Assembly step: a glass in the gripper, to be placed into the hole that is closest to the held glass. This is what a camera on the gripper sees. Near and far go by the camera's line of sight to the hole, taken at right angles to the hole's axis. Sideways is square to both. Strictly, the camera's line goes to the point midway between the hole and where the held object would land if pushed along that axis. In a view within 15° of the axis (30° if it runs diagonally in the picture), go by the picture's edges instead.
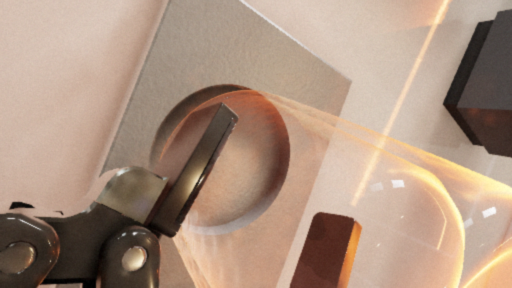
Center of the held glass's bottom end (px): (245, 175)
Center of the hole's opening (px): (229, 162)
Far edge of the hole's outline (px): (280, 190)
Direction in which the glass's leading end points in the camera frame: [-0.43, -0.25, 0.87]
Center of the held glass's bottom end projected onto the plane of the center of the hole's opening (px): (226, 165)
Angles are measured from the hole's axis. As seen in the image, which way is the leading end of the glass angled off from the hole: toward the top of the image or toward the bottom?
top
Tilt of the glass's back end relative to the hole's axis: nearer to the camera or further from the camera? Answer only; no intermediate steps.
Nearer
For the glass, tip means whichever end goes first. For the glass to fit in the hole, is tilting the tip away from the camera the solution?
No
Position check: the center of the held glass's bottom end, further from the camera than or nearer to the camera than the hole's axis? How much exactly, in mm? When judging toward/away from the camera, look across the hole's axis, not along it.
Nearer, 0.5 mm
